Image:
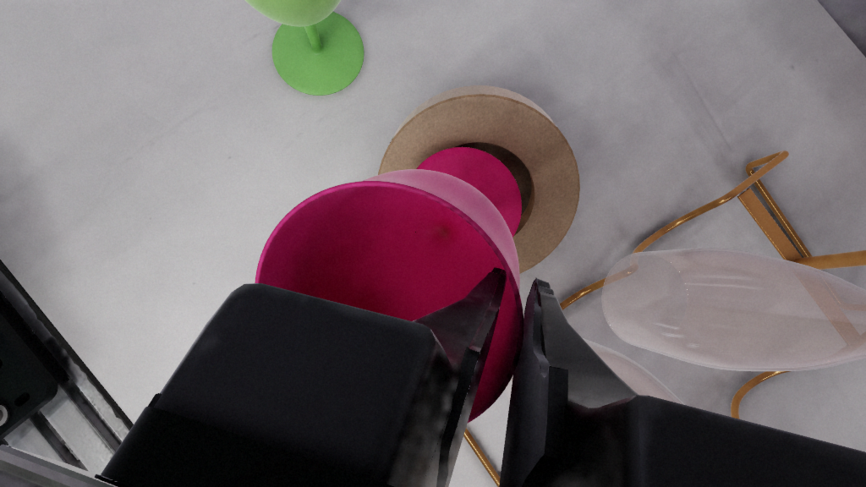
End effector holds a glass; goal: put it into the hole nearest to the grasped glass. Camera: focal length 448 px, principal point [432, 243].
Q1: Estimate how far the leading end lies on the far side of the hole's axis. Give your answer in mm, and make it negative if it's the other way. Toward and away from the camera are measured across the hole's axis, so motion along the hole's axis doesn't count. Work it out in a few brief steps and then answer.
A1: Leading end at [461, 207], hole at [476, 198]
Gap along the axis ≈ 18.4 mm
Pushed straight in, it lands at [461, 196]
Its miss has a component of 3.3 px towards the camera
Scale that way ≈ 1.36 px/mm
Offset = 3.3 / 1.36 = 2.4 mm
Final answer: -2.4

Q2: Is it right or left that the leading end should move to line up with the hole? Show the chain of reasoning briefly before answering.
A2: Leading end at [461, 207], hole at [476, 198]
Gap along the axis ≈ 18.4 mm
Pushed straight in, it lands at [461, 196]
Its miss has a component of 14.5 px left
Scale that way ≈ 1.47 px/mm
Offset = 14.5 / 1.47 = 9.9 mm
Final answer: right

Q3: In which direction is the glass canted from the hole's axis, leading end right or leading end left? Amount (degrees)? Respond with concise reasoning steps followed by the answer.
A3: Leading end at [461, 207]
50 mm back along its center line: [448, 225]
If it were straight, that would be at [461, 243]
The difference has a component of 12.5 px left
At about 1.84 px/mm, that's 12.5 / 1.84 = 6.8 mm
Its rear end leans asin(6.8 / 50) = 8° that way, so its leading end points right
Final answer: right, 8°

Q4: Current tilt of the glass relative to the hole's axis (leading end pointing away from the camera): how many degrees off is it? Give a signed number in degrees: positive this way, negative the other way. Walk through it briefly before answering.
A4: Leading end at [461, 207]
50 mm back along its center line: [448, 225]
If it were straight, that would be at [461, 243]
The difference has a component of 17.3 px towards the camera
At about 1.64 px/mm, that's 17.3 / 1.64 = 10.5 mm
Its rear end leans asin(10.5 / 50) = 12° that way, so its leading end points away from the camera
Final answer: 12

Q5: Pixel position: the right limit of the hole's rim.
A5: [534, 197]

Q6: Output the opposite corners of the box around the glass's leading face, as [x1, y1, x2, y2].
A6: [404, 146, 521, 262]

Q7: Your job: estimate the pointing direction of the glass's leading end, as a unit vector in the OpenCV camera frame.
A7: [0.21, -0.28, 0.94]

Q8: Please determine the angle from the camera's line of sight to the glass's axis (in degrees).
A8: 14°
